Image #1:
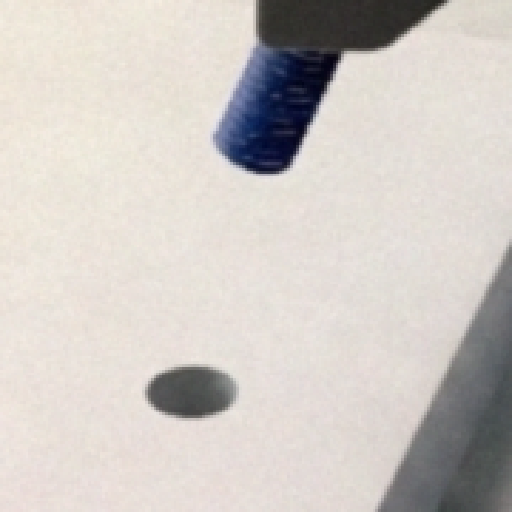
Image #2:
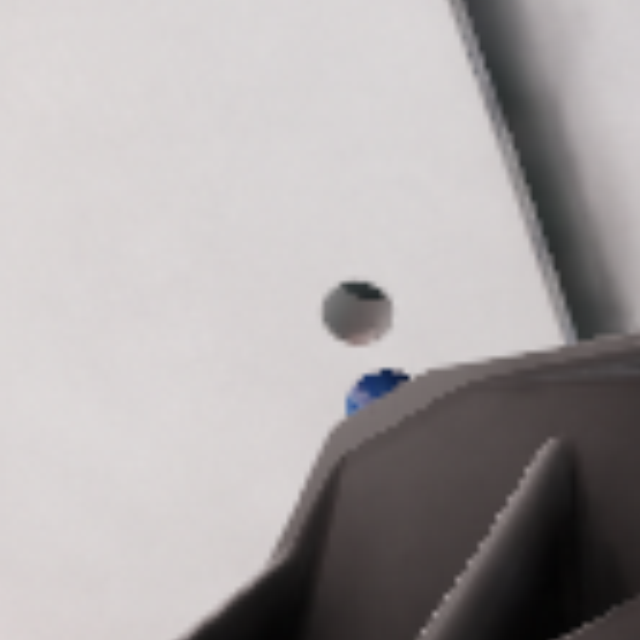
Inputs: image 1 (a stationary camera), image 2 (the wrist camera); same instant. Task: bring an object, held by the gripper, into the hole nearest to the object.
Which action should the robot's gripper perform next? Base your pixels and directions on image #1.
Tilt the object's rear end 22.5° left and 2.3° away from the camera, pivoting on its leading end. Move the object 7 mm left and 1 mm away from the camera. Then push it straight in.

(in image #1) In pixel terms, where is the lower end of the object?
(252, 150)

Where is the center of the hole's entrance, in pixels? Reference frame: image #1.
(192, 391)

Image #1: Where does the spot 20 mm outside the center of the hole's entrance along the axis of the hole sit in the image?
(186, 221)

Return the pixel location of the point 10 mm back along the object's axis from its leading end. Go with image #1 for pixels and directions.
(290, 69)

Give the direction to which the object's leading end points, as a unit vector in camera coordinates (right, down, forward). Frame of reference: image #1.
[-0.35, 0.78, 0.52]

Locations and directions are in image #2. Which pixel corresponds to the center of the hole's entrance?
(358, 313)

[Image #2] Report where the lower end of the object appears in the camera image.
(382, 403)

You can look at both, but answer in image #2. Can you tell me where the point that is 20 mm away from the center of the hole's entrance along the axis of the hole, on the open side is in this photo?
(339, 391)

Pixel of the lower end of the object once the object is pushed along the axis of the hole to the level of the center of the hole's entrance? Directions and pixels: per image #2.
(403, 290)

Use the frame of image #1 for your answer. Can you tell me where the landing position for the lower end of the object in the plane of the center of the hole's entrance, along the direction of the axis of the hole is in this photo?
(258, 392)
